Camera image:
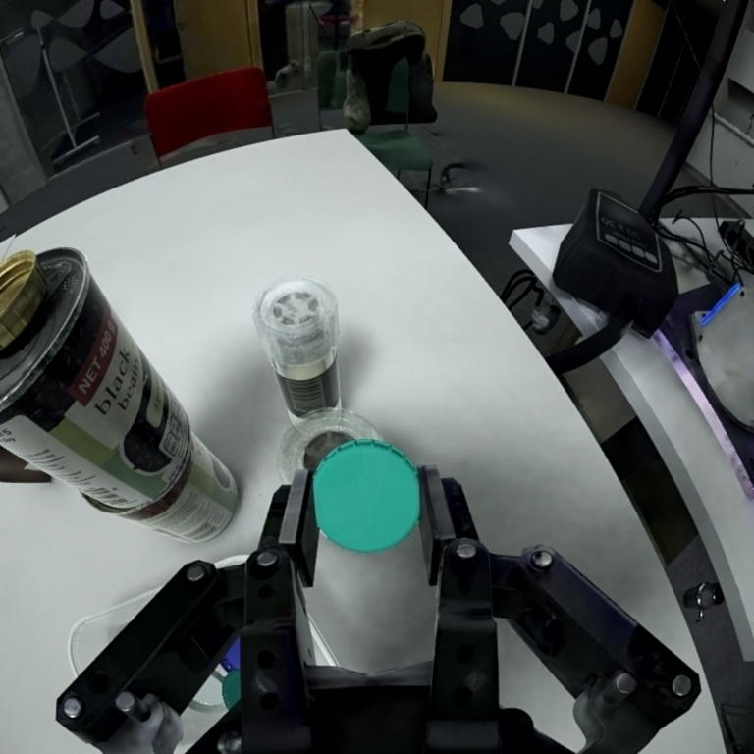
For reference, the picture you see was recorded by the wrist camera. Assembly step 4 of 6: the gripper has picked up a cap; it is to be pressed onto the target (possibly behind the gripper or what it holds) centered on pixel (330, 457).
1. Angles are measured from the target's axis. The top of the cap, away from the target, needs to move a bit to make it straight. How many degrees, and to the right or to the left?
5° to the right
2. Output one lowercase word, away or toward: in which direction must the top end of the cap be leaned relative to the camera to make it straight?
away
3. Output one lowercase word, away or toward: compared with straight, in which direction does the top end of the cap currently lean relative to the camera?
toward
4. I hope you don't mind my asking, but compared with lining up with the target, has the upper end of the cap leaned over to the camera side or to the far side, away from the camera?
Camera side
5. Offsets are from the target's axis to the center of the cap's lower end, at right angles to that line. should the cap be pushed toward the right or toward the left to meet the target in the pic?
toward the left
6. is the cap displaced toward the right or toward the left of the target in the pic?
toward the right
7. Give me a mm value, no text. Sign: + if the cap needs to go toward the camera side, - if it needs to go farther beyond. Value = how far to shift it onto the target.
-20
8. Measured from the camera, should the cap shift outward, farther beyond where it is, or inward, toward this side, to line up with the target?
Outward
